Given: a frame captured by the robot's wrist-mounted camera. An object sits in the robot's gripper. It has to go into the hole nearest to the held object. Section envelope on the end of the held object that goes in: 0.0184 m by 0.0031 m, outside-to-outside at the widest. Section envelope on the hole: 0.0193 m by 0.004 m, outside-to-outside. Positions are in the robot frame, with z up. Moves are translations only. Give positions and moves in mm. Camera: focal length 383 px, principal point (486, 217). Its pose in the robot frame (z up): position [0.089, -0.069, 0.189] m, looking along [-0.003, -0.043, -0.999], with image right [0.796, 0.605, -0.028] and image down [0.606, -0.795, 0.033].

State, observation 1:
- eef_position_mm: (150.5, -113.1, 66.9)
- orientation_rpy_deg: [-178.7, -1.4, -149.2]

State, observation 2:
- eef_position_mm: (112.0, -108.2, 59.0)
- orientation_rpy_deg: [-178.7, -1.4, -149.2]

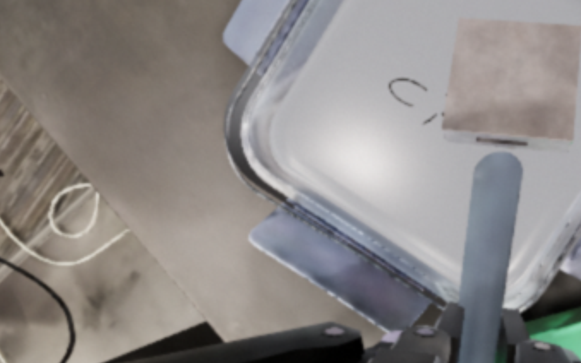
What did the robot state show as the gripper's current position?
(112.0, -108.2, 59.0)
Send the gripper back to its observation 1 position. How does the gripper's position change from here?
(38.5, -4.9, 7.9)
